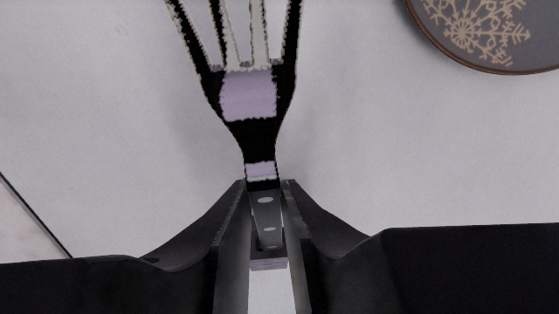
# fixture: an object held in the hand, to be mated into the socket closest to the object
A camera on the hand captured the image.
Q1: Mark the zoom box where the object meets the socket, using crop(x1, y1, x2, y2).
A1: crop(220, 200, 320, 300)
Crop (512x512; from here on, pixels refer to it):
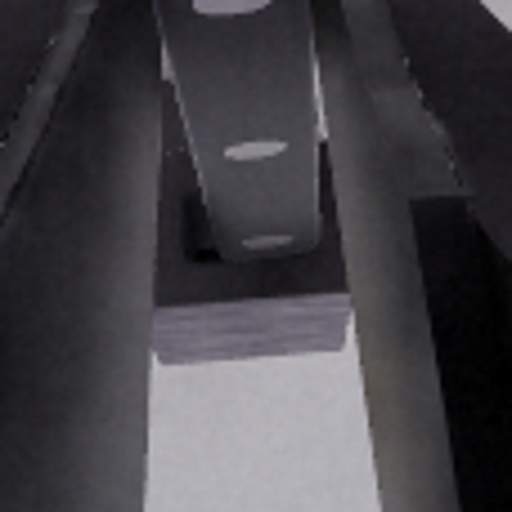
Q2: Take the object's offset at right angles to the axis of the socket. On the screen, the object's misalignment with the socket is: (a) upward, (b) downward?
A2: (b) downward
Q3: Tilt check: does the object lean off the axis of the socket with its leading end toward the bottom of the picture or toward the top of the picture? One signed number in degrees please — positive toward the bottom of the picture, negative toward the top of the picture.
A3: 1
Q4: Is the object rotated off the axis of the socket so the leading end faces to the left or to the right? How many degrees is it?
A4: Right, 1°
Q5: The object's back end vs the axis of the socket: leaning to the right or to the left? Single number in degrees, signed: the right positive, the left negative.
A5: -1
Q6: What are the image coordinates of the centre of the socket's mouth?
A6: (244, 222)
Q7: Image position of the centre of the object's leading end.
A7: (268, 238)
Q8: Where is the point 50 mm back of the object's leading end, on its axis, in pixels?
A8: (255, 143)
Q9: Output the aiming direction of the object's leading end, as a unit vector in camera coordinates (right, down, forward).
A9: [0.01, 0.43, 0.90]
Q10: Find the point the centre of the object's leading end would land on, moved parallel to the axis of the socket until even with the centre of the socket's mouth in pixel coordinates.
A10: (268, 239)
